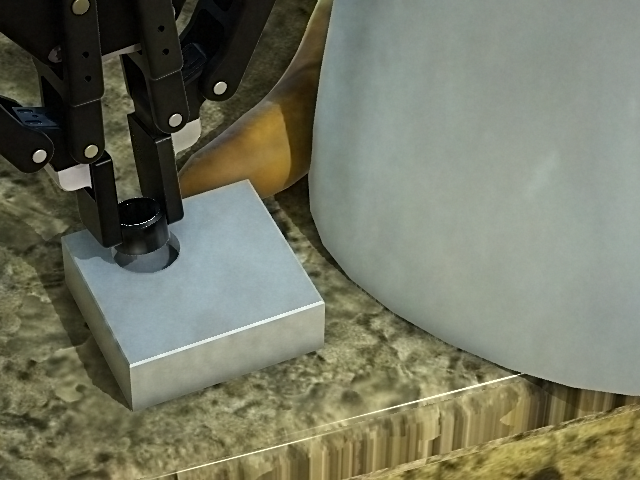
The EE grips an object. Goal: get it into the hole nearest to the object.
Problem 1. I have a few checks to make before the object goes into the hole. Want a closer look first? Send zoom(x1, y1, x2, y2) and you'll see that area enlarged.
zoom(50, 160, 210, 320)
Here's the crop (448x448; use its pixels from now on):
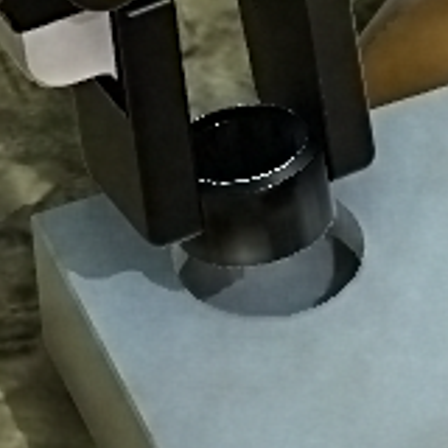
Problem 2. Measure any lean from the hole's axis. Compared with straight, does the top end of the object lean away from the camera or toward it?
away
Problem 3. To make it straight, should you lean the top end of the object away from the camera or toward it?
toward
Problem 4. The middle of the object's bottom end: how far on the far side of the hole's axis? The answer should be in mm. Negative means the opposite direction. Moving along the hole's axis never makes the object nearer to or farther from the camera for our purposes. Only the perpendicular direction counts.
-4.2
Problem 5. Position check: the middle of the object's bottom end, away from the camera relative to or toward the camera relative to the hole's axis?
toward
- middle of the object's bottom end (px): [255, 223]
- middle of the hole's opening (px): [268, 249]
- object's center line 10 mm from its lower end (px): [242, 157]
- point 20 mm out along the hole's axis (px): [261, 137]
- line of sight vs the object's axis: 56°
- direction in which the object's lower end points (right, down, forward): [0.11, 0.82, 0.57]
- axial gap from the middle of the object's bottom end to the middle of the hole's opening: 9.1 mm
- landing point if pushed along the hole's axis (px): [258, 273]
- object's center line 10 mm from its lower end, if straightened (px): [251, 167]
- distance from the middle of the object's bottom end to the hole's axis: 4.4 mm
